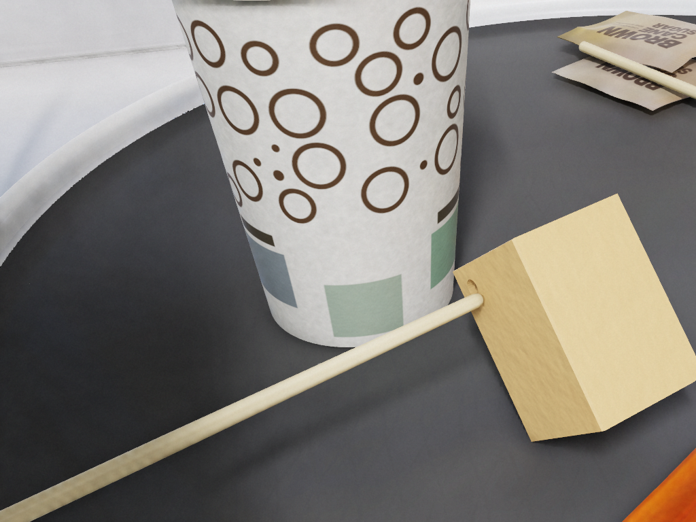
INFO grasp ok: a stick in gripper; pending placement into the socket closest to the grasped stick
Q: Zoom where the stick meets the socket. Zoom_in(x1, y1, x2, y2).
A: zoom_in(390, 220, 530, 360)
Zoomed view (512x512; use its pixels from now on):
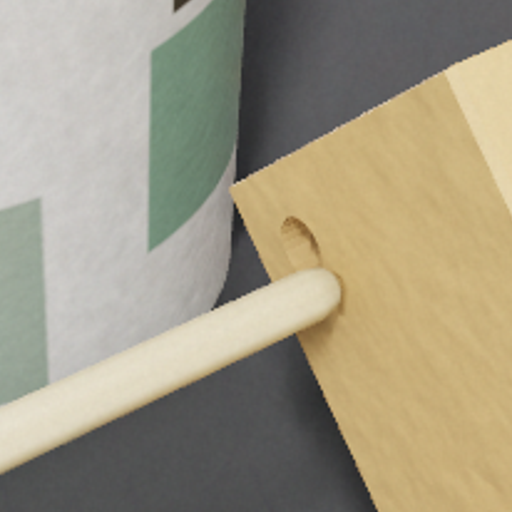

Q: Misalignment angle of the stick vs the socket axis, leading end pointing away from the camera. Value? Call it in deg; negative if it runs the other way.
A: -2

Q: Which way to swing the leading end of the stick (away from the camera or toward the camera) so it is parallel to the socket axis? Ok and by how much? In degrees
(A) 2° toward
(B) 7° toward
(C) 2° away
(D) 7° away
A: C

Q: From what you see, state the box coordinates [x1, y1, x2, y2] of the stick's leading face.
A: [317, 261, 348, 308]

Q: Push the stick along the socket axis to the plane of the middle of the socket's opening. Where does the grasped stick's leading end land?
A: (336,283)

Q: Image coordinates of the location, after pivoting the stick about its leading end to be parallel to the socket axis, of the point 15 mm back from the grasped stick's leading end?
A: (154,365)

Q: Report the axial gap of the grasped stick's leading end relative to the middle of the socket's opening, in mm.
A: 0.3

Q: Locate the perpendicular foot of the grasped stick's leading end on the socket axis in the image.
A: (298,249)

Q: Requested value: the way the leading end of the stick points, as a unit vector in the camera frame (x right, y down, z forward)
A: [0.86, -0.37, 0.36]

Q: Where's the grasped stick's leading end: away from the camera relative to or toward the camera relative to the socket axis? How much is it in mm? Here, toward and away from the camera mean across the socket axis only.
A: 2.4 mm toward

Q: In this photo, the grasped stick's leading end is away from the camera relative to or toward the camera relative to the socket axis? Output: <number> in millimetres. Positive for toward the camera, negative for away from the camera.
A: 2.4

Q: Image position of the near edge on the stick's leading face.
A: (343,280)

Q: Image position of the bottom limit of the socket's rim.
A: (316,279)

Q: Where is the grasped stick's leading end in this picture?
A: (333,285)

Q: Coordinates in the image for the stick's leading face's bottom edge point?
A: (344,308)

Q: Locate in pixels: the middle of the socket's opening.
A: (301,248)
